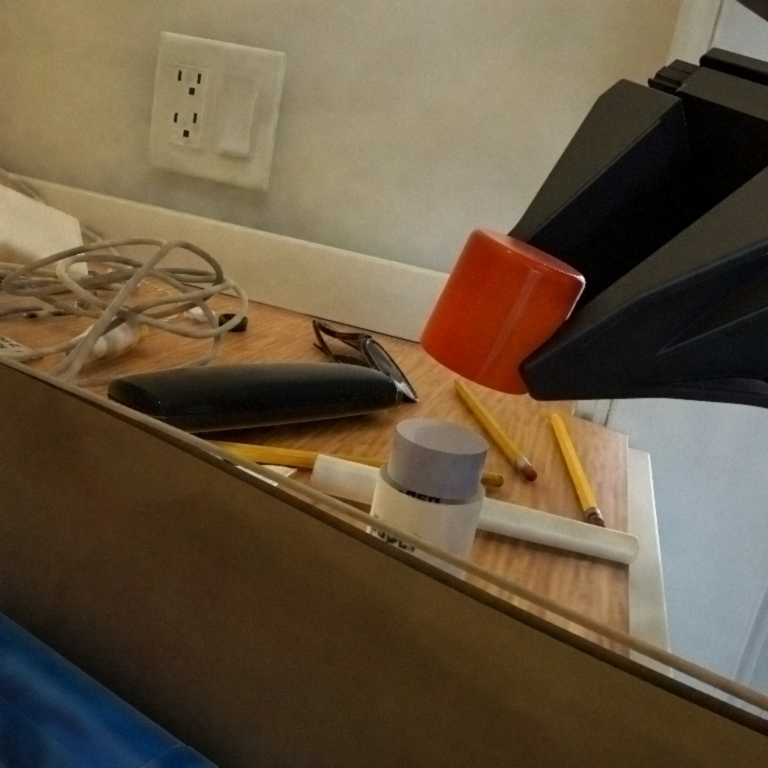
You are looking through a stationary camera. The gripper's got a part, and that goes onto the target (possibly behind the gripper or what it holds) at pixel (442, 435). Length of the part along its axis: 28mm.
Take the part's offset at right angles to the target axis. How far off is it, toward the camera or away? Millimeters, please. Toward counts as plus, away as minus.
+2.8 mm

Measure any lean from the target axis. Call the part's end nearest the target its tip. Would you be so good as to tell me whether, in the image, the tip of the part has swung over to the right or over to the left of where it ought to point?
It has swung 13° over to the left.

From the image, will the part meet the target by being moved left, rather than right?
Yes
